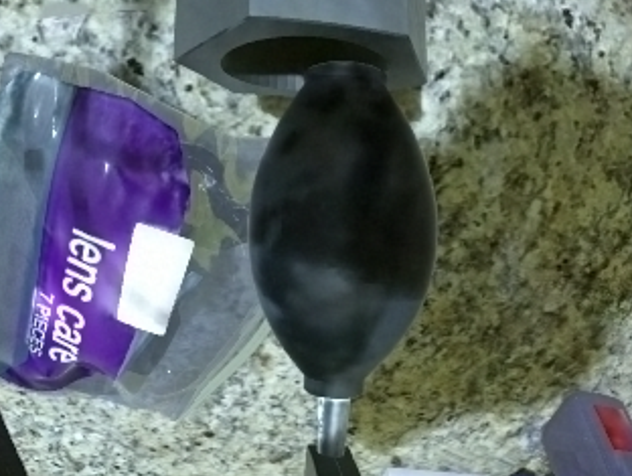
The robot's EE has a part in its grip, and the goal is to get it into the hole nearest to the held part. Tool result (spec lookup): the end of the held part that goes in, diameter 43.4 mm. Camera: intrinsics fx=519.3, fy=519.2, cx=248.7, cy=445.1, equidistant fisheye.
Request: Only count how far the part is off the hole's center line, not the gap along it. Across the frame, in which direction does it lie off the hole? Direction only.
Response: right
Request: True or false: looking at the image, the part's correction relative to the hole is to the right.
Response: False
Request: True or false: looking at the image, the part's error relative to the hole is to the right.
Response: True
